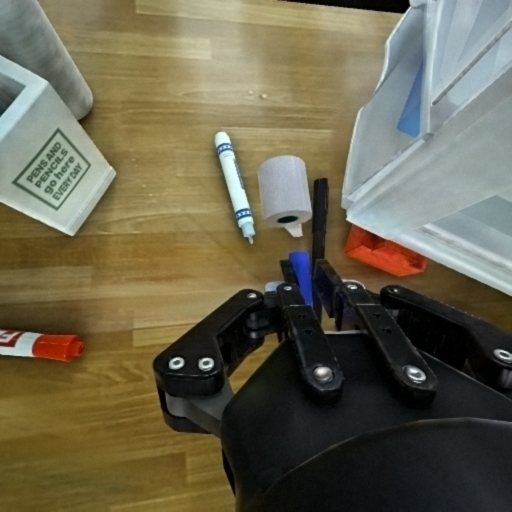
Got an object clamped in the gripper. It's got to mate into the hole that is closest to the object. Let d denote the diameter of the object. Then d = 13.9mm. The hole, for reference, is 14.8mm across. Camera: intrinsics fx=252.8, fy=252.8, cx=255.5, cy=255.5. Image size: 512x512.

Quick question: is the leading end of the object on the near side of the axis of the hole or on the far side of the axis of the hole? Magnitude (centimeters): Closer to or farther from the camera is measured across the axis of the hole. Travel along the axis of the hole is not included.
Unclear from this view: somewhere between 1.10 cm to the near side and 0.10 cm to the near side. A closer look or another angle would help.

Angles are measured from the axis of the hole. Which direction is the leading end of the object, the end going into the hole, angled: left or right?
right

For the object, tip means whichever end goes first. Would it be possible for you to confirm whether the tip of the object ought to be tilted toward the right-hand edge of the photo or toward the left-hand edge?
It ought to be tilted toward the left-hand edge.

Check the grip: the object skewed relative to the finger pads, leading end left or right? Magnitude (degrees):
1° left
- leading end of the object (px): (298, 253)
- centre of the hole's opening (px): (287, 219)
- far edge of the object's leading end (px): (298, 255)
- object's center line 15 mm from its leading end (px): (300, 275)
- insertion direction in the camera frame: [-0.10, -0.98, 0.19]
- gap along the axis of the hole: 2.75 cm
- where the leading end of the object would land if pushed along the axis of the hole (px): (293, 215)
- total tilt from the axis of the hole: 3°
